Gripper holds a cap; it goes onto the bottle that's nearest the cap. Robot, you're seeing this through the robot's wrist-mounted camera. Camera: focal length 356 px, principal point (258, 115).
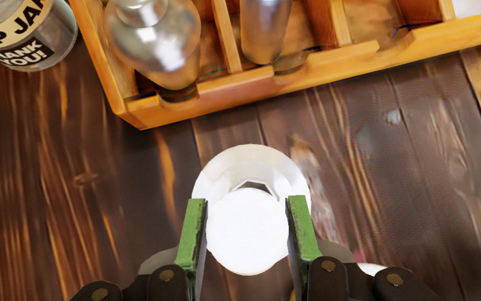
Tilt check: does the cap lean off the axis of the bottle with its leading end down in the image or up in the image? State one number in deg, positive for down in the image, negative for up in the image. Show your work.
Leading end at (248, 235)
20 mm back along its center line: (247, 227)
If it were straight, that would be at (248, 239)
The difference has a component of 11.8 px up in the image
At about 2.67 px/mm, that's 11.8 / 2.67 = 4.4 mm
Its tail end leans asin(4.4 / 20) = 13° that way, so its leading end points down in the image
=> +13
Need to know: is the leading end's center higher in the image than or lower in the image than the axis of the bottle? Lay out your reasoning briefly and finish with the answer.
Leading end at (248, 235), bottle at (252, 203)
Gap along the axis ≈ 14.3 mm
Pushed straight on, it lands at (248, 232)
Its miss has a component of 28.4 px down in the image
Scale that way ≈ 2.13 px/mm
Offset = 28.4 / 2.13 = 13.3 mm
=> lower
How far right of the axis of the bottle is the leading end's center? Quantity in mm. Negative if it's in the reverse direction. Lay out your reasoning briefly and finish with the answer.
Leading end at (248, 235), bottle at (252, 203)
Gap along the axis ≈ 14.3 mm
Pushed straight on, it lands at (248, 232)
Its miss has a component of 4.2 px left
Scale that way ≈ 2.05 px/mm
Offset = 4.2 / 2.05 = 2.0 mm
=> -2.0
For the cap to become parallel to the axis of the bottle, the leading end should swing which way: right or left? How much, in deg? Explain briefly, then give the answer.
Leading end at (248, 235)
20 mm back along its center line: (247, 227)
If it were straight, that would be at (248, 239)
The difference has a component of 1.4 px left
At about 2.55 px/mm, that's 1.4 / 2.55 = 0.5 mm
Its tail end leans asin(0.5 / 20) = 1° that way, so its leading end points right
=> 1° left
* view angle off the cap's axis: 8°
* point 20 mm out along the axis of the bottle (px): (253, 204)
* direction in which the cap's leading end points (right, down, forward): [0.00, 0.45, 0.90]
